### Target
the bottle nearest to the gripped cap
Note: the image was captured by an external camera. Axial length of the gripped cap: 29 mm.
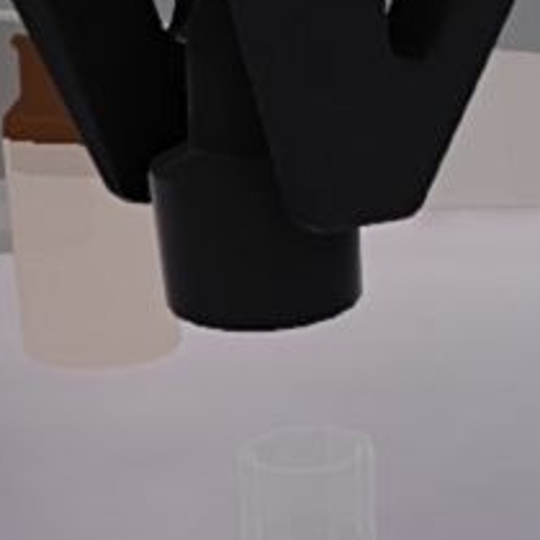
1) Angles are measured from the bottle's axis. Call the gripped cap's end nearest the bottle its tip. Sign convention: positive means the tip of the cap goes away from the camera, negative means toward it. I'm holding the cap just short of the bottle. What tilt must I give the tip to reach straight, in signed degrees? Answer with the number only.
-9
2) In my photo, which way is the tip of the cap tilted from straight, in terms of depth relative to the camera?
Away from the camera
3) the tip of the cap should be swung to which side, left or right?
left
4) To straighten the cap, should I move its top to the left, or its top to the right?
Top to the right
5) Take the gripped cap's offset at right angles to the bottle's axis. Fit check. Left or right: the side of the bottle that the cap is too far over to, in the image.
Left
